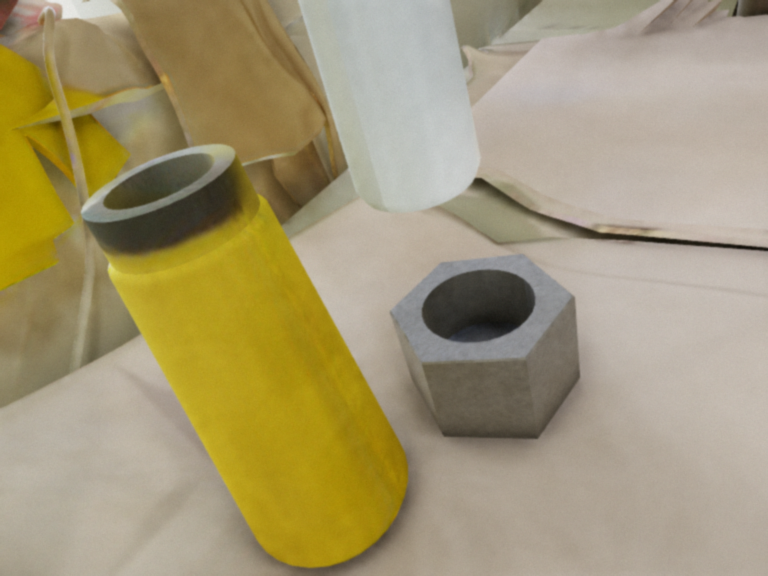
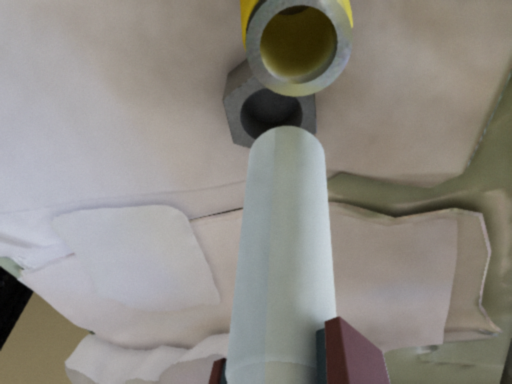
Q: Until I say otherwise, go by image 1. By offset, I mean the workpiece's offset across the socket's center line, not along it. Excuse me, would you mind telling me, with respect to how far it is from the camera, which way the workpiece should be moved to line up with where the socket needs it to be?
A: Nearer the camera
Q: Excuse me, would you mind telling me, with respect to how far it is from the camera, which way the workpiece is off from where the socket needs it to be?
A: Too far from the camera
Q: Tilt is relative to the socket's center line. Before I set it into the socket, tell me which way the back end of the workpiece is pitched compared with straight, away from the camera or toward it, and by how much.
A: Toward the camera by 3.6°
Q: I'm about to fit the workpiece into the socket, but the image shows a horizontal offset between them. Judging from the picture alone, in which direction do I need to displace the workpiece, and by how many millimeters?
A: Right, 9.1 mm.
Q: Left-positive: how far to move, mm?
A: -9.1 mm
